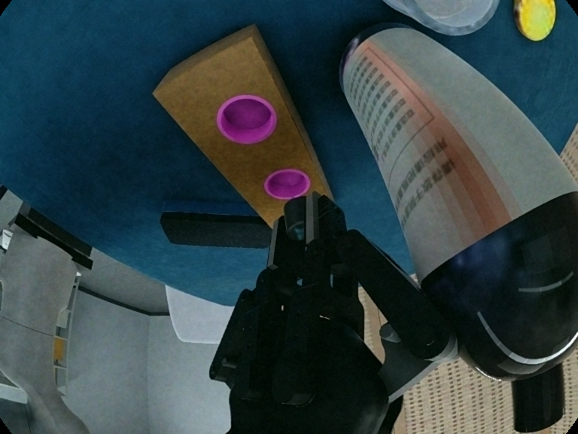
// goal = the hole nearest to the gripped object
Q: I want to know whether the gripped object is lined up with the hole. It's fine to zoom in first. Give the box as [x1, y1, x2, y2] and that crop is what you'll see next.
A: [240, 120, 370, 250]
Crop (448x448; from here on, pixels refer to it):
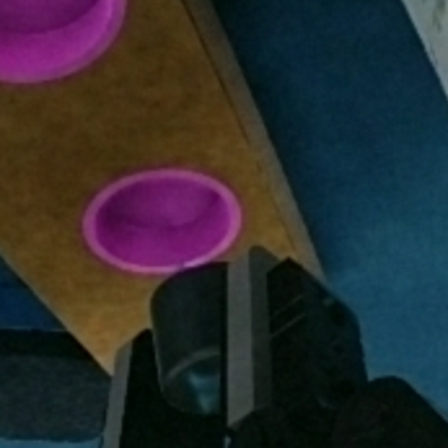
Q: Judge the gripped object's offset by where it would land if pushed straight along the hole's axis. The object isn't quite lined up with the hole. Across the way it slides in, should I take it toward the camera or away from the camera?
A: away
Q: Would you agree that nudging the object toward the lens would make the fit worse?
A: Yes
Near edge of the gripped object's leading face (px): (206, 262)
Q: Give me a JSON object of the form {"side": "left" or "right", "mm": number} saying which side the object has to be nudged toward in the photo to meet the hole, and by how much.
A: {"side": "left", "mm": 7.3}
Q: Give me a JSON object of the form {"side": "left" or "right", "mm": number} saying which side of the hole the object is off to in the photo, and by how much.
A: {"side": "right", "mm": 7.3}
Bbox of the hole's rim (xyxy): [93, 177, 230, 267]
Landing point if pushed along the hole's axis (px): (198, 211)
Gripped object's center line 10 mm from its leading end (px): (218, 345)
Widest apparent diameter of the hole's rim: 137 px
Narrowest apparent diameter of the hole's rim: 88 px
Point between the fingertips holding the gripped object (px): (223, 350)
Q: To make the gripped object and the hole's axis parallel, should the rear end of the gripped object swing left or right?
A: Left
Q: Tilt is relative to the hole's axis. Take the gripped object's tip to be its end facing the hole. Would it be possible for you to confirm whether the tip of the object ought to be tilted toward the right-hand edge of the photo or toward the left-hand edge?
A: It ought to be tilted toward the right-hand edge.
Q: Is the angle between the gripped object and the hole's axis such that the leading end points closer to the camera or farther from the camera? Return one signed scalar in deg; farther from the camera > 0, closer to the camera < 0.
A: 1
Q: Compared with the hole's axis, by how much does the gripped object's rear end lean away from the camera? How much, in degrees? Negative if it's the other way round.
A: -1
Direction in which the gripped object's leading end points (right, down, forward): [-0.13, -0.82, 0.56]
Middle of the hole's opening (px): (162, 224)
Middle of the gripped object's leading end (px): (209, 300)
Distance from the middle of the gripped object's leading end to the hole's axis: 7.9 mm
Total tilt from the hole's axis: 3 degrees
